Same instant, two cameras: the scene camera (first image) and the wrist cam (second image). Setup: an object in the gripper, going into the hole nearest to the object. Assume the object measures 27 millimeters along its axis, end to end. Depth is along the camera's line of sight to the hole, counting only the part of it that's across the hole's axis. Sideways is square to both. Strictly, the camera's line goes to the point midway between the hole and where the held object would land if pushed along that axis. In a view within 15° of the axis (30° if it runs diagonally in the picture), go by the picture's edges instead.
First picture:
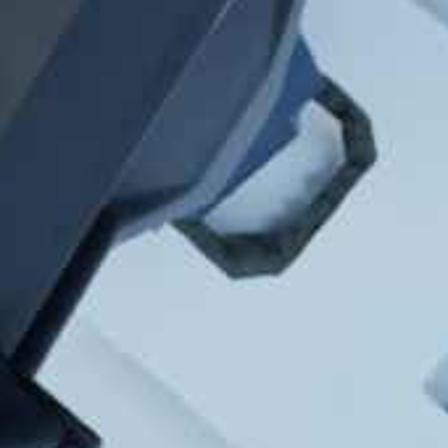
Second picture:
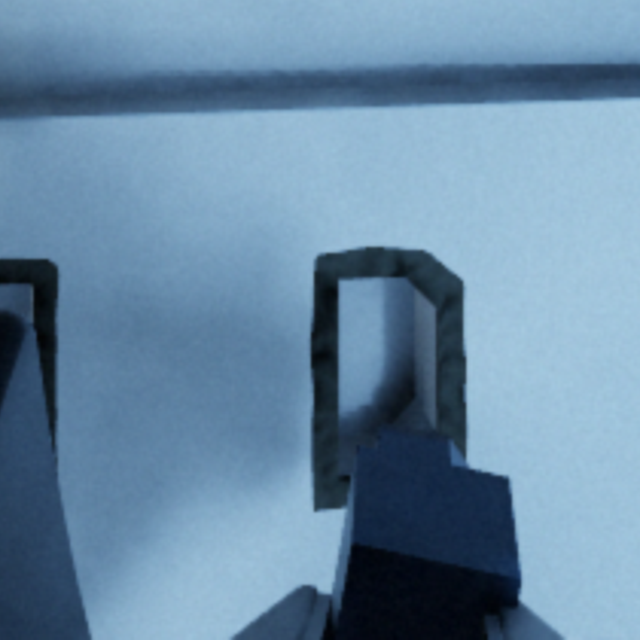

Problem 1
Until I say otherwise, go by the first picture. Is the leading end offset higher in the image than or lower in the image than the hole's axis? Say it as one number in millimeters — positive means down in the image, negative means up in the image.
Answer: 1.7
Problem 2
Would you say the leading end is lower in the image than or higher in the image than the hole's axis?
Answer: lower
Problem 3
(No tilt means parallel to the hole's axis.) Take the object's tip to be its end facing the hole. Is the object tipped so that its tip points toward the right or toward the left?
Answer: Its tip points toward the right.
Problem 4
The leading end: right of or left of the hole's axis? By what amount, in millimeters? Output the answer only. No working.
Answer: left, 5.2 mm
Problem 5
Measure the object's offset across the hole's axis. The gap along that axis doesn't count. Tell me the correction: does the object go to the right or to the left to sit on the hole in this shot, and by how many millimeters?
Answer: To the right, 5.2 millimeters
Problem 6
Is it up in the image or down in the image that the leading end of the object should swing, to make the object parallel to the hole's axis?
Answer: up
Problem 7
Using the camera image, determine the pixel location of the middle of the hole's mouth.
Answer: [277, 174]
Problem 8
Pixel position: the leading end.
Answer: [224, 149]
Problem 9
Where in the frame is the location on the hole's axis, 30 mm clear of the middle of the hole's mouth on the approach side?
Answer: [277, 116]
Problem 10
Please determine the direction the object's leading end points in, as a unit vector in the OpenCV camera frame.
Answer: [0.13, 0.35, 0.93]
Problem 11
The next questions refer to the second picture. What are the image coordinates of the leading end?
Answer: [409, 534]
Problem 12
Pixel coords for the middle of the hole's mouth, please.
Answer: [389, 377]
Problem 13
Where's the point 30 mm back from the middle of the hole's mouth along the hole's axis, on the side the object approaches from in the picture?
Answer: [466, 512]
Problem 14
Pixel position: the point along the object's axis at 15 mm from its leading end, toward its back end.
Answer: [410, 628]
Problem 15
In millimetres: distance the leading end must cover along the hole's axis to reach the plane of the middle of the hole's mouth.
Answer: 22.3 mm
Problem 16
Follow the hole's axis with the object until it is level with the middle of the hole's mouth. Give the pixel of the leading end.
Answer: [358, 429]
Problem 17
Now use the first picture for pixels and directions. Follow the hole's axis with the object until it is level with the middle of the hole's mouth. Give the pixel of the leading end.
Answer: [228, 189]
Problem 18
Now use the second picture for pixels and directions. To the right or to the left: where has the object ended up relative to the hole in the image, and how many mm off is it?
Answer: To the left, 4.8 mm
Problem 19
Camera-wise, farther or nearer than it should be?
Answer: Farther
